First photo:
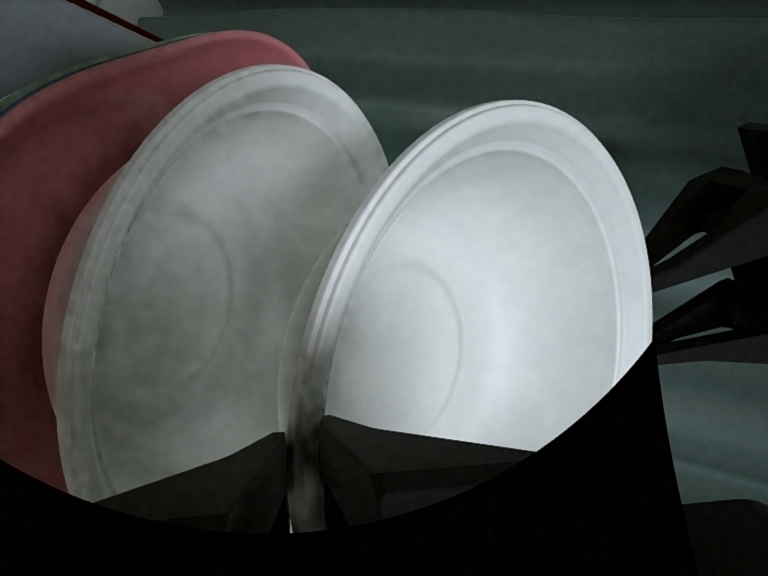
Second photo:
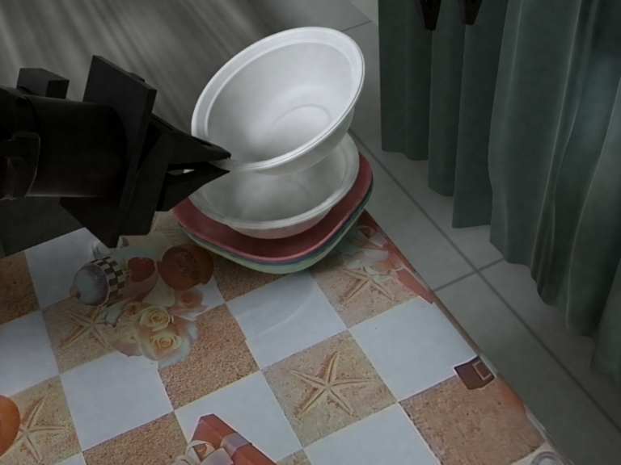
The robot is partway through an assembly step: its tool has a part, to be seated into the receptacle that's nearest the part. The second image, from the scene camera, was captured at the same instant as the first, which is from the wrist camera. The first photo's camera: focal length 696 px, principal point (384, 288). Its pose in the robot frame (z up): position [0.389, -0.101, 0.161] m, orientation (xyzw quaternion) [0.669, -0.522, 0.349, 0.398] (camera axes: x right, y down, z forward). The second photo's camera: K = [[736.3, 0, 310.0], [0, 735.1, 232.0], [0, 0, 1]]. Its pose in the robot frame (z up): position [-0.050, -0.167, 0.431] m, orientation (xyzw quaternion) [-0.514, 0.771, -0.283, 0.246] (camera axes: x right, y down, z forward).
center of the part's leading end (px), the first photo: (395, 357)
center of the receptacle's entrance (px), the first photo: (289, 334)
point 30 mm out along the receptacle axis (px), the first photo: (388, 358)
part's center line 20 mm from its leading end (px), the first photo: (449, 371)
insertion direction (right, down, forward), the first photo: [-0.88, -0.17, 0.44]
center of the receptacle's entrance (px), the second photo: (270, 162)
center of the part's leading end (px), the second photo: (297, 132)
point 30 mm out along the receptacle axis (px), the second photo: (265, 132)
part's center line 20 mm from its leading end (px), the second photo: (286, 115)
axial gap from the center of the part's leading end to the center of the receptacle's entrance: 21.1 mm
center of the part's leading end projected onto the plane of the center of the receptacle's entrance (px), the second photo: (299, 154)
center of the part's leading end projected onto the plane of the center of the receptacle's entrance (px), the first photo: (332, 342)
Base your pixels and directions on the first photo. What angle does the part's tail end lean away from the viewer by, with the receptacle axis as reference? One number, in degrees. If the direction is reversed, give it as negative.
-18.6
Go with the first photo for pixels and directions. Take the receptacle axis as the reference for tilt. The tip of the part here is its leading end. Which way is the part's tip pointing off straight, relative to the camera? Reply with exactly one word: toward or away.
away
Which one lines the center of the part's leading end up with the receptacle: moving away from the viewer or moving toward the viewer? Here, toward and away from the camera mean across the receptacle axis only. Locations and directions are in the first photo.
toward
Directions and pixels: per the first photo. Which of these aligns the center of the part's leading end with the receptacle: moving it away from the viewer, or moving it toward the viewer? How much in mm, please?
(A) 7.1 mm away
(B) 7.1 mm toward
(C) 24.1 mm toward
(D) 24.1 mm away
C
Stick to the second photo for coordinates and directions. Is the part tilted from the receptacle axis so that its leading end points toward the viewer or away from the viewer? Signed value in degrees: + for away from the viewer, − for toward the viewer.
4.7
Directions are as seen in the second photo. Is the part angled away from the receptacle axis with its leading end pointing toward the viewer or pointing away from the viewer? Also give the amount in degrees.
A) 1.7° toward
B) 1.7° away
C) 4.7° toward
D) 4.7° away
D
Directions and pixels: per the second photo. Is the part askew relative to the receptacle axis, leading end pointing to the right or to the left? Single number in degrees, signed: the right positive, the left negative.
18.0
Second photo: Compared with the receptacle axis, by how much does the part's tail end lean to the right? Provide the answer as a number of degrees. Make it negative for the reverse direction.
-18.0
